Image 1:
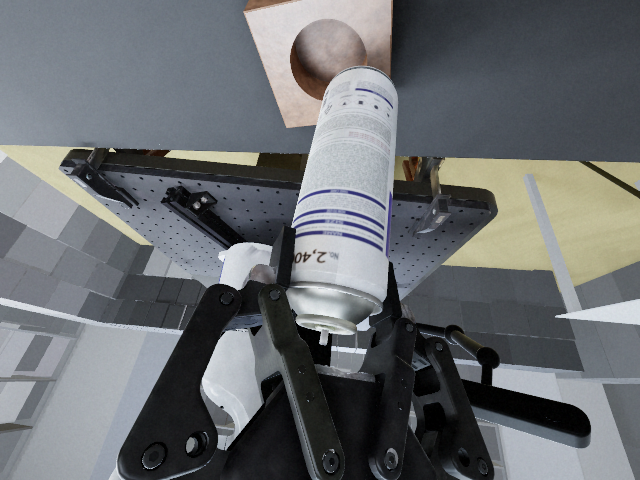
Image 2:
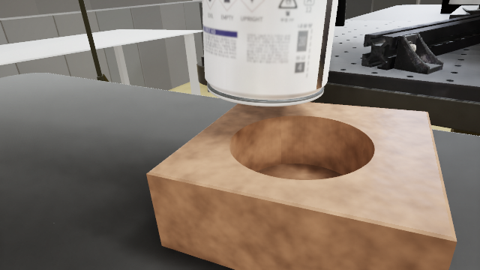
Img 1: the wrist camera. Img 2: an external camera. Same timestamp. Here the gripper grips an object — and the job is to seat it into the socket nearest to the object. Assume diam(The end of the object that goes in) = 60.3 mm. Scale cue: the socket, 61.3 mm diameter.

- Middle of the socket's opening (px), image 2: (299, 141)
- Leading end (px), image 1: (360, 101)
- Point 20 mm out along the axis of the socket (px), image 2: (300, 97)

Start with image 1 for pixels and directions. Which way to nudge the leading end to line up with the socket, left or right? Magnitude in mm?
Left, 28.8 mm

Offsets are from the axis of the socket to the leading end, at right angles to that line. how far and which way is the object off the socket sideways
28.8 mm right
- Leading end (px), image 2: (264, 87)
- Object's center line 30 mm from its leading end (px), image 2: (267, 24)

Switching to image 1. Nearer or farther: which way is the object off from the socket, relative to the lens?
Farther

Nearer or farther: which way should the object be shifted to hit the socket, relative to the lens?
Nearer
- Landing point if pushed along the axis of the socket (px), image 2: (265, 116)
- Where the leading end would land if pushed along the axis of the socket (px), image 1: (360, 89)
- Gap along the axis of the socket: 16.2 mm

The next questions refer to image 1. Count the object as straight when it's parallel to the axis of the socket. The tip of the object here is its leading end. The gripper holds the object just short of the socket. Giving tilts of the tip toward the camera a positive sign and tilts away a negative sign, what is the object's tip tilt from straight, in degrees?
+2.0°

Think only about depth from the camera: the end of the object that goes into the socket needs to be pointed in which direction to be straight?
Away from the camera
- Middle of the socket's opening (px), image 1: (328, 65)
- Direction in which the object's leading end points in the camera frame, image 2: [-0.01, 0.90, 0.43]

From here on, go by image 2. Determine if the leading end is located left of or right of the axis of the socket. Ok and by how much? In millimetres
Left, 15.9 mm

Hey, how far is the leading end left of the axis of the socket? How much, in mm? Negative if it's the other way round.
15.9
